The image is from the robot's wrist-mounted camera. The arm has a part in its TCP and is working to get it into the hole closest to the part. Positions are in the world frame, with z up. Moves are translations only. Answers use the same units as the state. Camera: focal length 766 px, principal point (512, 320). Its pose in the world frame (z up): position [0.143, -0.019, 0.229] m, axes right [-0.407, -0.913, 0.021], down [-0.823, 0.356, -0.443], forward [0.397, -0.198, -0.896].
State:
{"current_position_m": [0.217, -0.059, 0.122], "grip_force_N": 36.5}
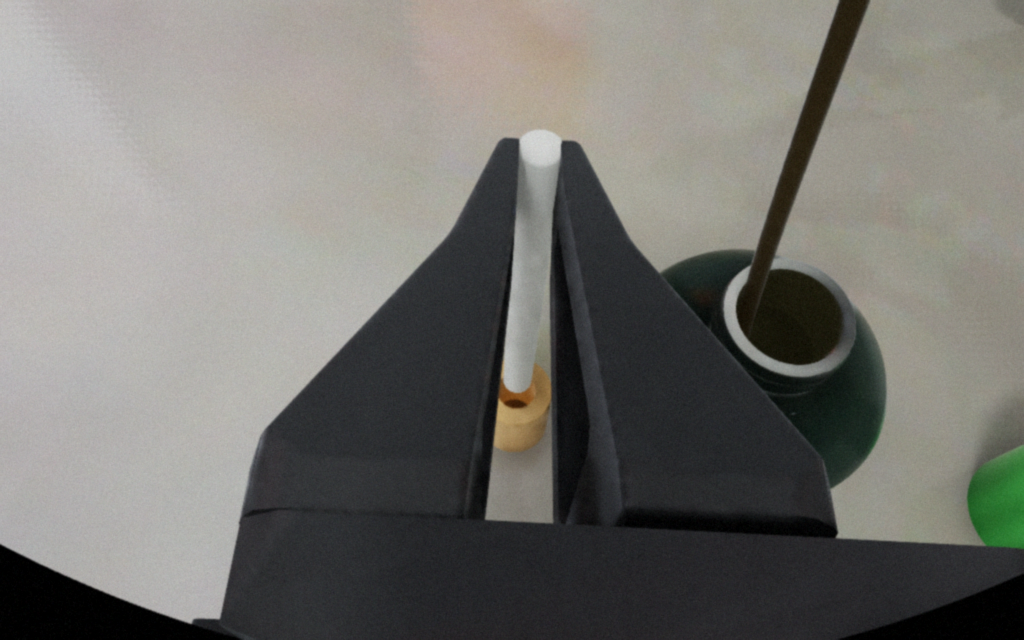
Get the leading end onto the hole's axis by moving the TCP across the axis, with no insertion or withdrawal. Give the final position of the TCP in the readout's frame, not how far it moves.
[0.215, -0.058, 0.122]
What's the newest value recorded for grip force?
36.5 N
